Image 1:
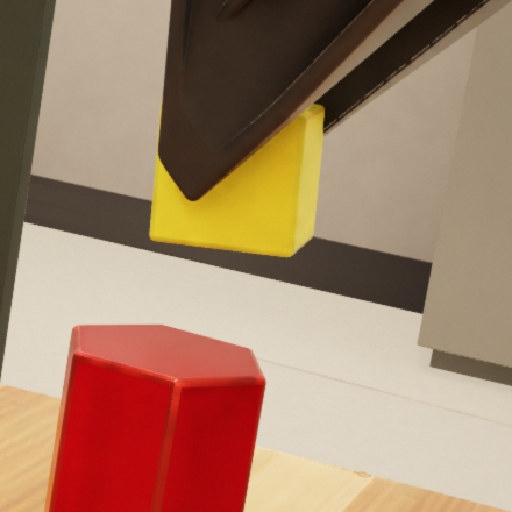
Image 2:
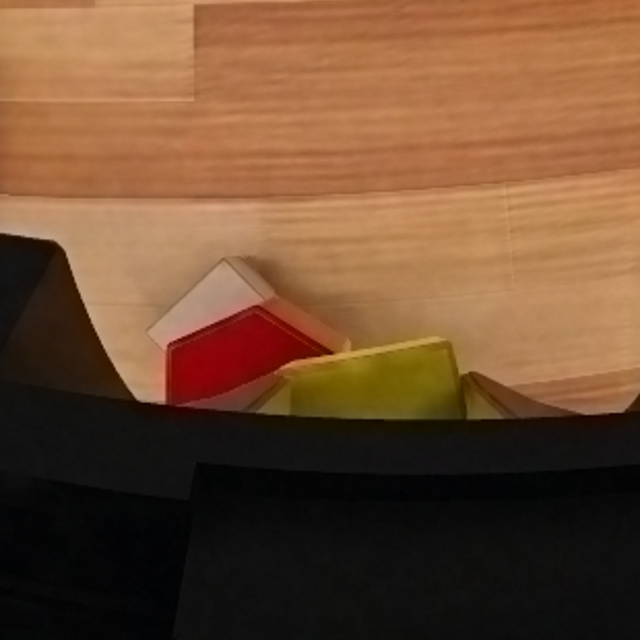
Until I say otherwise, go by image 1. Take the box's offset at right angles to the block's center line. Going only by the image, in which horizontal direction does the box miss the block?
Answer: Rightward
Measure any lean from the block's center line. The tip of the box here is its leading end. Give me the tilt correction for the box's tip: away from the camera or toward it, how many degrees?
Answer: Away from the camera, 2°
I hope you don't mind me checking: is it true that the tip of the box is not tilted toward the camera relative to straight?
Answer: No
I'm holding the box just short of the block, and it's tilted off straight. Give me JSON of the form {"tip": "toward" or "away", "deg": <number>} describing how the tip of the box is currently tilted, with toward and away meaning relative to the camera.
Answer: {"tip": "toward", "deg": 2}
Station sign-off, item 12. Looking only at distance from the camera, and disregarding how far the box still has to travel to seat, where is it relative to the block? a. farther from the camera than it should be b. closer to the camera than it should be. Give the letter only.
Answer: a
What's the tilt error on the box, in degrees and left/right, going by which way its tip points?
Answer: 4° right
